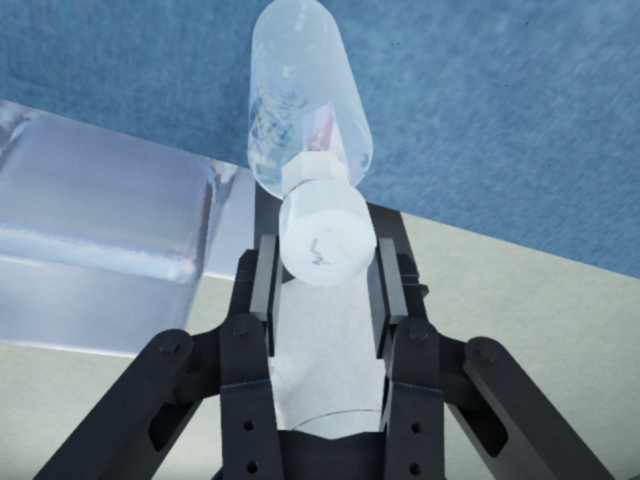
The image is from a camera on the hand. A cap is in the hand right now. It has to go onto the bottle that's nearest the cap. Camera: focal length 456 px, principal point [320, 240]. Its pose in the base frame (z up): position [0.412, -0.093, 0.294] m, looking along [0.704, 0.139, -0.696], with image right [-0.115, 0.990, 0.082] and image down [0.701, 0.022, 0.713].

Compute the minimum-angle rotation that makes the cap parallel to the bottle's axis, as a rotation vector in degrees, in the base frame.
[-1, 7, 0]
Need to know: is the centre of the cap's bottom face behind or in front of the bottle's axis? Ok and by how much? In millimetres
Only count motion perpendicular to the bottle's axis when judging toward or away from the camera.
behind, 0.5 mm
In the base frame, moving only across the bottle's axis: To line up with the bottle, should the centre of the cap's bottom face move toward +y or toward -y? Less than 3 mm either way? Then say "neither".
neither
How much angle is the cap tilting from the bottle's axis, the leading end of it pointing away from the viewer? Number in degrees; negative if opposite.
+7
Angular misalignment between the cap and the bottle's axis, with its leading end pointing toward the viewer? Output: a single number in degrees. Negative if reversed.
-7
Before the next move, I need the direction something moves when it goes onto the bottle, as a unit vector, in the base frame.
[0.00, 0.00, -1.00]
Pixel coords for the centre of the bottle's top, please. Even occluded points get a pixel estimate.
[317, 206]
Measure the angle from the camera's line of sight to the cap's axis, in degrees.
36°
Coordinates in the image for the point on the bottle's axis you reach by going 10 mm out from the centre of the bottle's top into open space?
[320, 224]
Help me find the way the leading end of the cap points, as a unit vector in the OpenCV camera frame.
[-0.08, -0.62, 0.78]
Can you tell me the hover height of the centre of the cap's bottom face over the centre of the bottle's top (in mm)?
5.0 mm
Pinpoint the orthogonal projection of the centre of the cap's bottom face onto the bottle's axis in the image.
[318, 214]
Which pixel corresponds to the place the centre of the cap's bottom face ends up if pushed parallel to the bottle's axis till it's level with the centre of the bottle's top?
[322, 206]
